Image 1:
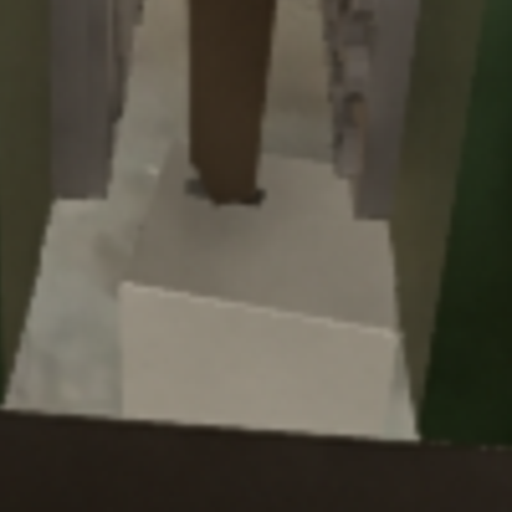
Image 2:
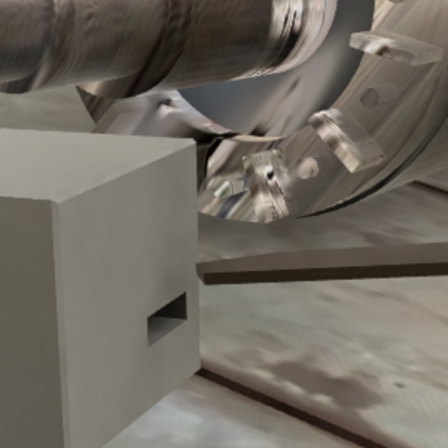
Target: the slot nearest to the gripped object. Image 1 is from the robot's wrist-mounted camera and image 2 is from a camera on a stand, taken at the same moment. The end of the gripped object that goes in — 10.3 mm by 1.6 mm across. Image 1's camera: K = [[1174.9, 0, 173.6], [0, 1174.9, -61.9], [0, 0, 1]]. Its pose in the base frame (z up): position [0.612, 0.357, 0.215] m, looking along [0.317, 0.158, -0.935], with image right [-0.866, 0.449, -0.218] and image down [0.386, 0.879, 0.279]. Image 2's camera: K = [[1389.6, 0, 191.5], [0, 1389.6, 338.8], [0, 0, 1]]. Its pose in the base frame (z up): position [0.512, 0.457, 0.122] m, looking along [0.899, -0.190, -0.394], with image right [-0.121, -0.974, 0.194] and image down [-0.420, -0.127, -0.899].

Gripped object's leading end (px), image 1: [220, 204]
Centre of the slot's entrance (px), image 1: [223, 192]
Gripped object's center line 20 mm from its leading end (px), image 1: [225, 113]
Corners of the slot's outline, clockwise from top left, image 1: [186, 177], [265, 189], [261, 207], [181, 194]
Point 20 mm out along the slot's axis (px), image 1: [226, 91]
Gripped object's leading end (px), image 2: [193, 270]
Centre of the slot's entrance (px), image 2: [167, 318]
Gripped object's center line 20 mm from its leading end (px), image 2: [338, 263]
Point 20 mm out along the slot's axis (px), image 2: [311, 334]
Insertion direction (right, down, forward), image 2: [-0.92, -0.11, 0.38]
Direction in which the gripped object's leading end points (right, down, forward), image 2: [-0.89, 0.02, 0.45]
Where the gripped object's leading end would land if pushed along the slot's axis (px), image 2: [163, 267]
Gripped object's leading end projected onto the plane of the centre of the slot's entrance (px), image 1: [219, 225]
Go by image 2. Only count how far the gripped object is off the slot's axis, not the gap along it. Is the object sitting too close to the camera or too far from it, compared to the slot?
Too close
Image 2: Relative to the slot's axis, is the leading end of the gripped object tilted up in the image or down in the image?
Down
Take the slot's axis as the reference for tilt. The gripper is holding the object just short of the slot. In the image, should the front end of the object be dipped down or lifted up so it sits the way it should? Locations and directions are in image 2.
up
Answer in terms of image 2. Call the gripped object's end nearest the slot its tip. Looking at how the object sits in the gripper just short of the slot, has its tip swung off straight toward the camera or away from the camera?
Its tip has swung 5° away from the camera.
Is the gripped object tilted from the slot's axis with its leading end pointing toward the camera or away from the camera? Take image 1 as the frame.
Away
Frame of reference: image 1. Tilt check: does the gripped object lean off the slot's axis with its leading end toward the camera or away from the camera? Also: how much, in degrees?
Away, 9 degrees
